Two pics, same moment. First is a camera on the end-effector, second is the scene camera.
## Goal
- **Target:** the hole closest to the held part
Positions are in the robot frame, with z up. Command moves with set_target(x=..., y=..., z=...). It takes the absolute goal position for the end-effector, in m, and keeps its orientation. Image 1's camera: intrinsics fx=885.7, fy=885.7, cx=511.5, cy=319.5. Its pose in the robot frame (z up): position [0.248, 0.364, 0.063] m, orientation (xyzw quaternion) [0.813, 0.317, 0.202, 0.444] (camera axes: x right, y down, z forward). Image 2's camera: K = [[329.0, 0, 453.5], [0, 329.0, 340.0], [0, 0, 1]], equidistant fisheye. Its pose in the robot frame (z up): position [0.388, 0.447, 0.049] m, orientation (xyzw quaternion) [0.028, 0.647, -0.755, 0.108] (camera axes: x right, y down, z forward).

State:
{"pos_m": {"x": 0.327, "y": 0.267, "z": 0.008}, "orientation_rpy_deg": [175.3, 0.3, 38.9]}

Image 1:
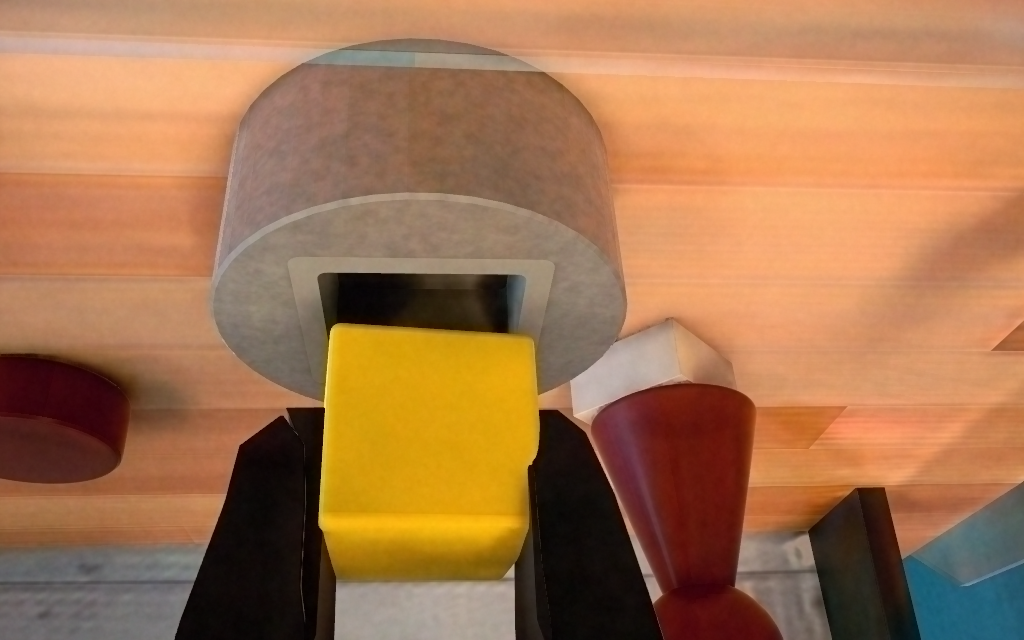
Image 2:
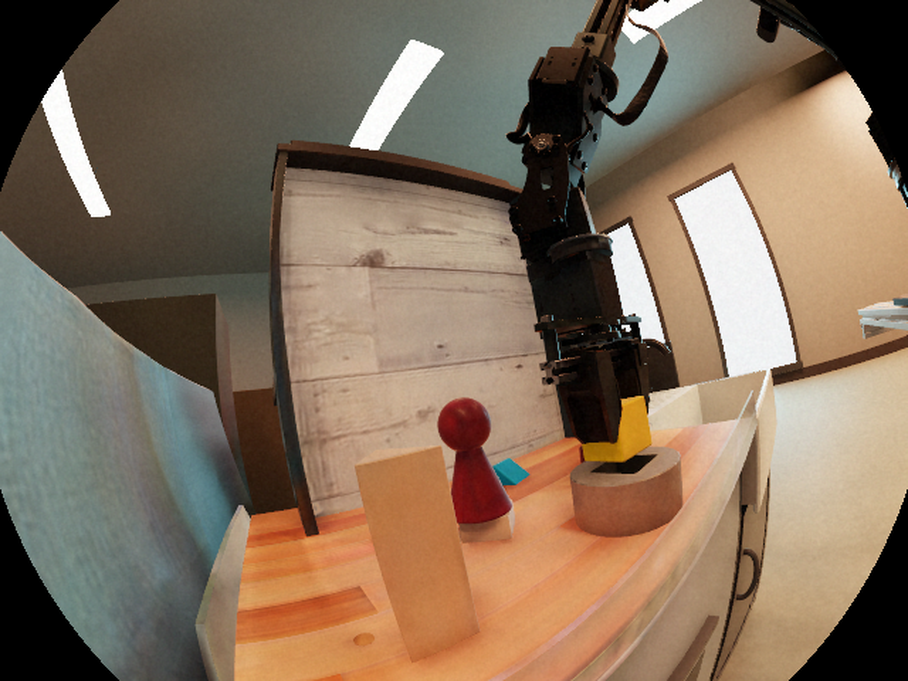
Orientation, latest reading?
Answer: [175.3, 0.3, 38.9]

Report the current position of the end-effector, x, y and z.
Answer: {"x": 0.327, "y": 0.267, "z": 0.008}

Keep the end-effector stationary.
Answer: set_target(x=0.327, y=0.267, z=0.008)
